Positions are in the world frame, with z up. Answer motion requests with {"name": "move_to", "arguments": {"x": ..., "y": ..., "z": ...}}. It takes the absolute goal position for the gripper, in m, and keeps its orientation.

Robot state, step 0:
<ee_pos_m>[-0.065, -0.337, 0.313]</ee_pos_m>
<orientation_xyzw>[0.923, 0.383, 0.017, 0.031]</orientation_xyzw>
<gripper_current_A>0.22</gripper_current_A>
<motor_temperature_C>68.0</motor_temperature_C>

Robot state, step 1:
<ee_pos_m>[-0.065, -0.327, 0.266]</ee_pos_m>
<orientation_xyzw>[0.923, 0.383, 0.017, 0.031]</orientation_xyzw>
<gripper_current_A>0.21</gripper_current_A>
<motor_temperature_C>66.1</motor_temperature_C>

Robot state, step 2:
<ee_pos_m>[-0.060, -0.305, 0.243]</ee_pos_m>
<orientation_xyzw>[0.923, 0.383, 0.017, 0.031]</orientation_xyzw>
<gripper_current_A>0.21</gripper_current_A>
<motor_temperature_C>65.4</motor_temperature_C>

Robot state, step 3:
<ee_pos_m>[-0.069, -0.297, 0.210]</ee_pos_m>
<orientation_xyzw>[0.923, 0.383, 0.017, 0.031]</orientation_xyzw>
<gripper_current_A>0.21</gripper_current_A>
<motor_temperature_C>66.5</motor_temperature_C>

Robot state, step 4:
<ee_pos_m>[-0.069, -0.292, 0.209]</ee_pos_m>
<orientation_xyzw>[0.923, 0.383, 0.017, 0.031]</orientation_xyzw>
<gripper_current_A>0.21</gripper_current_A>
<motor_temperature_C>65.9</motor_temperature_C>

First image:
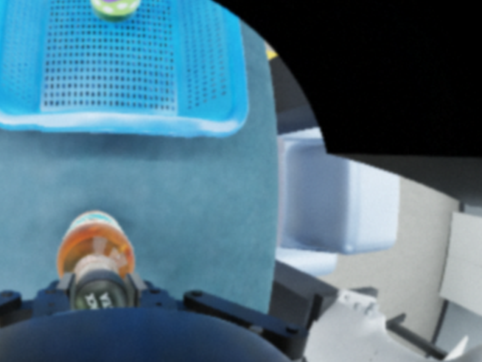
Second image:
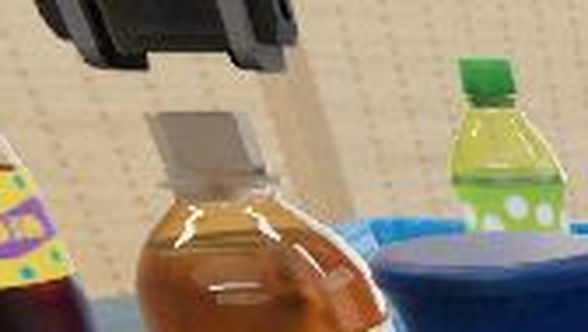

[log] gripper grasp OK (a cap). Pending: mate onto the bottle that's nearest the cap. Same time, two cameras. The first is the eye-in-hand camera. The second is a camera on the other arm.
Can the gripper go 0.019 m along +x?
{"name": "move_to", "arguments": {"x": -0.050, "y": -0.292, "z": 0.209}}
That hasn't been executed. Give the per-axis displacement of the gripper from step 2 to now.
[-0.009, 0.013, -0.034]
